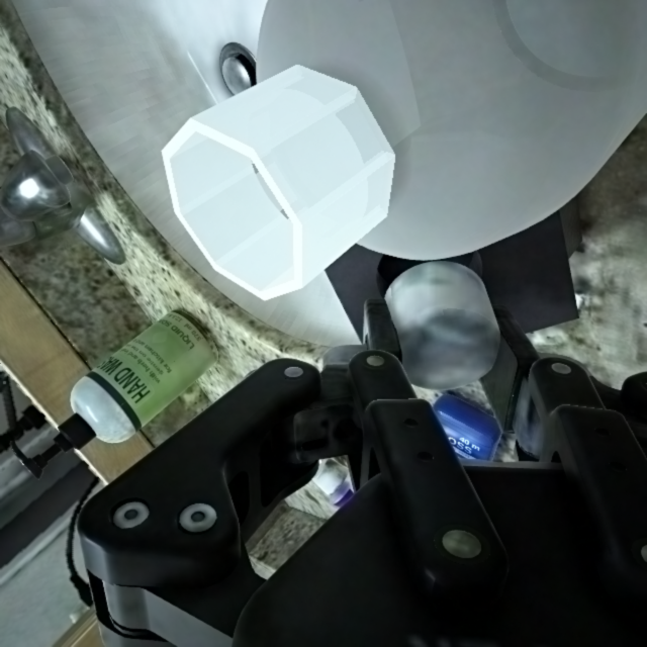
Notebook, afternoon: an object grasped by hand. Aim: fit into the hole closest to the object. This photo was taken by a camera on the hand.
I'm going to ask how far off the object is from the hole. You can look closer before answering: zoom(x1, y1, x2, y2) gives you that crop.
zoom(320, 180, 530, 390)
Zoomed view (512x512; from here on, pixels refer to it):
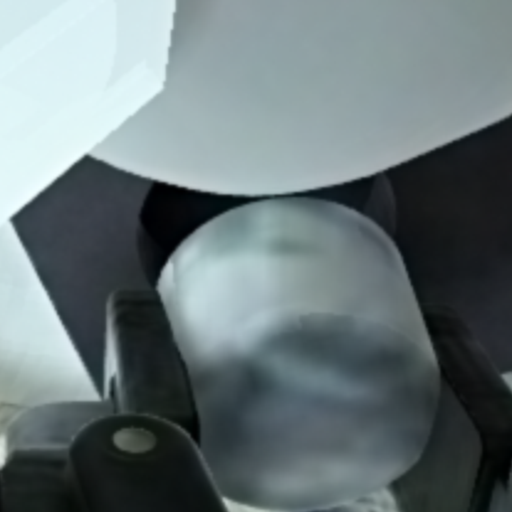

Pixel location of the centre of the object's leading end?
x=279, y=301

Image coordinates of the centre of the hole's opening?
x=265, y=233

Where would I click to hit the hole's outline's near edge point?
x=240, y=124

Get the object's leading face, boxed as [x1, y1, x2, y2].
[154, 198, 406, 394]

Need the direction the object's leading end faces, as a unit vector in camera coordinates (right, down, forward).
[0.02, -0.64, 0.77]

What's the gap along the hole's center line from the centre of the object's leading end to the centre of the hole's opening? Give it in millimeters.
12 mm

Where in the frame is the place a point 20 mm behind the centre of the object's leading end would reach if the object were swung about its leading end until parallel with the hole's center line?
x=303, y=407

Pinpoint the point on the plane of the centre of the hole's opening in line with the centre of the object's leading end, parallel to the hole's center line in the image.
x=266, y=245

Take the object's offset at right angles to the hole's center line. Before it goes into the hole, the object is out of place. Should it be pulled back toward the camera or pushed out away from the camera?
Pulled back

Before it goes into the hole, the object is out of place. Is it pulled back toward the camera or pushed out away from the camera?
Pushed out

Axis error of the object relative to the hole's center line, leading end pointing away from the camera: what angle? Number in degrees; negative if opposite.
-1

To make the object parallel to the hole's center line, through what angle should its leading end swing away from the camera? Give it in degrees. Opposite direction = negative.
1
